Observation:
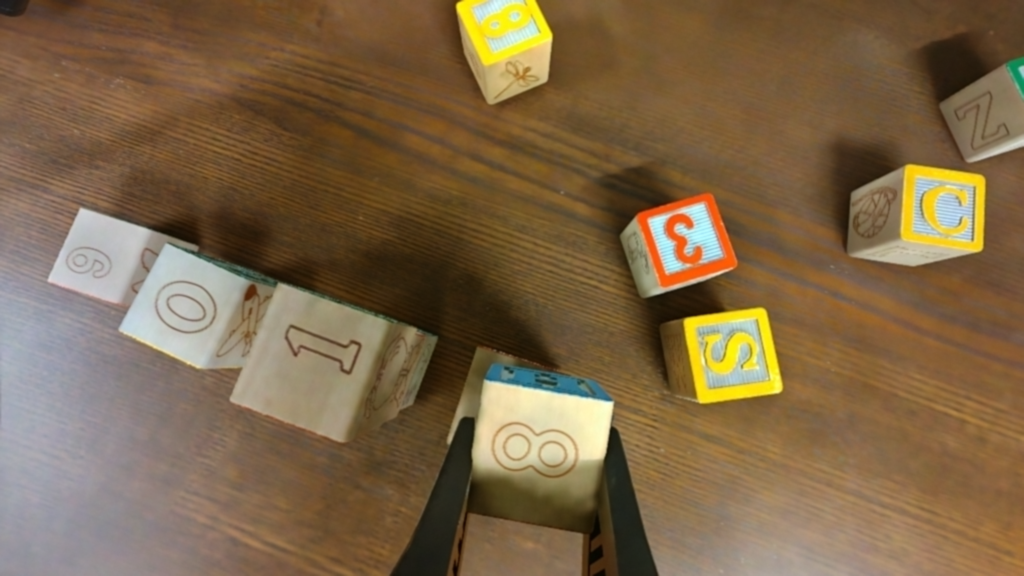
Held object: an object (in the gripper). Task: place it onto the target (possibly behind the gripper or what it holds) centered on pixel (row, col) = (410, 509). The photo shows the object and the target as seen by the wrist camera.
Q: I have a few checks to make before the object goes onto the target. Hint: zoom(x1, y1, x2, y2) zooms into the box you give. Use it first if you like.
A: zoom(400, 290, 680, 570)
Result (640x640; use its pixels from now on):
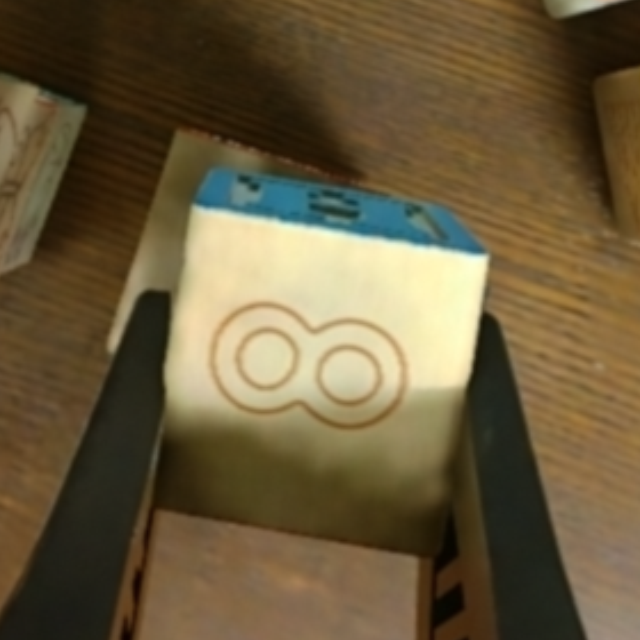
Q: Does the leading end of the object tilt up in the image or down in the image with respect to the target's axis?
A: Up
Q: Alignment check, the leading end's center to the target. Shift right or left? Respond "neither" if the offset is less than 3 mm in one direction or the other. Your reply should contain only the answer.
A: Left
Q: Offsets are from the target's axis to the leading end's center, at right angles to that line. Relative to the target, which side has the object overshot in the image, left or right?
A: Right
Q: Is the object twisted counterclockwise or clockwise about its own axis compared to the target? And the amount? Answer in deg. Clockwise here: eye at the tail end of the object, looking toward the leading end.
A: Counterclockwise, 8°
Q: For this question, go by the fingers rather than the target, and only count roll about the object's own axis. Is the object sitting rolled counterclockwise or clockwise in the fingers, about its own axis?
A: Clockwise
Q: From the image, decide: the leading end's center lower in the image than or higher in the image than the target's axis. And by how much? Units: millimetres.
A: Lower, 3 mm
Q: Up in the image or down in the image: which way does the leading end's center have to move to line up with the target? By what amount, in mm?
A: Up, 3 mm
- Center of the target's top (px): [249, 274]
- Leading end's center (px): [309, 305]
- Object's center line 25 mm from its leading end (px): [315, 367]
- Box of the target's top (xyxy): [103, 125, 394, 429]
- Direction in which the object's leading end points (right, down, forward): [0.03, 0.04, 1.00]
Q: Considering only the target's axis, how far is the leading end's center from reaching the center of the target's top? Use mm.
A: Can't tell exactly when looking along the axis: about 0 to 13 mm. A look from the side would settle it.
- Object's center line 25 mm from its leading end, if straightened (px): [317, 340]
